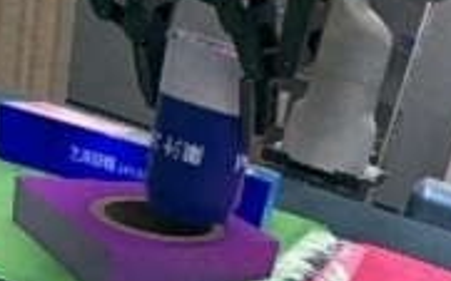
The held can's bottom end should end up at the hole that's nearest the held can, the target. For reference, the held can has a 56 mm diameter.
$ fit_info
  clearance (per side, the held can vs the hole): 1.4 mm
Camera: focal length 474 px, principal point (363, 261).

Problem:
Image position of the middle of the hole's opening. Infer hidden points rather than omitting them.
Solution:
(160, 217)
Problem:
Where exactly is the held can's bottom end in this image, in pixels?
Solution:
(189, 210)
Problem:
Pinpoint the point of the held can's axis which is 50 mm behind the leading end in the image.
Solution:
(205, 131)
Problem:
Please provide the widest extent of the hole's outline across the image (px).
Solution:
111 px
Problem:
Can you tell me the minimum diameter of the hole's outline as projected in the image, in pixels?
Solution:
31 px
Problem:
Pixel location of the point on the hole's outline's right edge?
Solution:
(213, 227)
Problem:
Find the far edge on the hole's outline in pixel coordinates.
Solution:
(164, 203)
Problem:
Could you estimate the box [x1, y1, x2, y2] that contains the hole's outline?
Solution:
[103, 200, 212, 237]
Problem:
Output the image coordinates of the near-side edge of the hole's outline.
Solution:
(156, 234)
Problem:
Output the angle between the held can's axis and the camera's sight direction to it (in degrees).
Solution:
74°
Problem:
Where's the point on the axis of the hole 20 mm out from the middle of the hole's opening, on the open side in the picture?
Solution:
(166, 184)
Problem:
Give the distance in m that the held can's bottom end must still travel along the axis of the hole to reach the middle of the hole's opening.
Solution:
0.002 m
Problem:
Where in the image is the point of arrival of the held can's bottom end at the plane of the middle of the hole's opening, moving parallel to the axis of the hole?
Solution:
(188, 213)
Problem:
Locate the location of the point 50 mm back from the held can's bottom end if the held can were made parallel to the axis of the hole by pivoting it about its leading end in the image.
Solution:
(204, 131)
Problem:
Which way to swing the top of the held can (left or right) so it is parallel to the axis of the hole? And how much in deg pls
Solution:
0°
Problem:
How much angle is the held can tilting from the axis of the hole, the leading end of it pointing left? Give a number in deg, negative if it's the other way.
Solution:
0
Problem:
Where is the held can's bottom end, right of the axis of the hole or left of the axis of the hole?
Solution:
right
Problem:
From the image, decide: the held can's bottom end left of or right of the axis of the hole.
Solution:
right
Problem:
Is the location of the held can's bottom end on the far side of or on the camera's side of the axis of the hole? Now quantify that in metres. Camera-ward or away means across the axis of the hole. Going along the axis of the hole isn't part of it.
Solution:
Can't tell exactly from this view: somewhere between 0.004 m to the far side and 0.023 m to the far side. A closer look or another angle would help.
